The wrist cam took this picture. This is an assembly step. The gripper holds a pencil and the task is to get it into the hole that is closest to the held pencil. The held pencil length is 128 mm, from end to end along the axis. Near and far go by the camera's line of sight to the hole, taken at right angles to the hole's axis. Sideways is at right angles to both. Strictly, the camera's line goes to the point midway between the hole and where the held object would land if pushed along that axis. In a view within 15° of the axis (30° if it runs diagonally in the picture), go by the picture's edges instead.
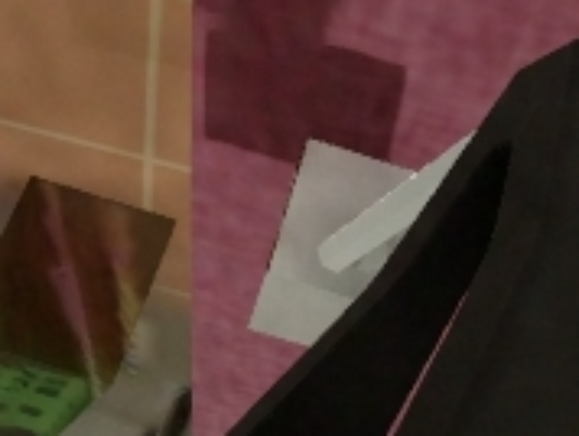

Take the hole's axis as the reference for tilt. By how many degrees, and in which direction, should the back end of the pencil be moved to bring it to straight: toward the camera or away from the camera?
9°, toward the camera
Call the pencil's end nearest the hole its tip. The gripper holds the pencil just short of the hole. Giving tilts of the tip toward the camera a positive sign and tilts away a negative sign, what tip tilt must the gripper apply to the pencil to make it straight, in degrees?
-9°
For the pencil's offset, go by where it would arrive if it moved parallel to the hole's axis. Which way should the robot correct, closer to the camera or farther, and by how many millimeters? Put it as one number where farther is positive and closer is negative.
+7 mm
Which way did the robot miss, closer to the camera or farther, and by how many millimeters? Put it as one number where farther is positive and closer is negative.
-7 mm
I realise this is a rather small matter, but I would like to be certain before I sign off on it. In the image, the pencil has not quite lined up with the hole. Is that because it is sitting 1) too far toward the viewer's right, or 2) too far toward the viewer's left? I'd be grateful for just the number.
2
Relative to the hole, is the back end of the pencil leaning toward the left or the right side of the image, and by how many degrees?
Toward the right side, 16 degrees
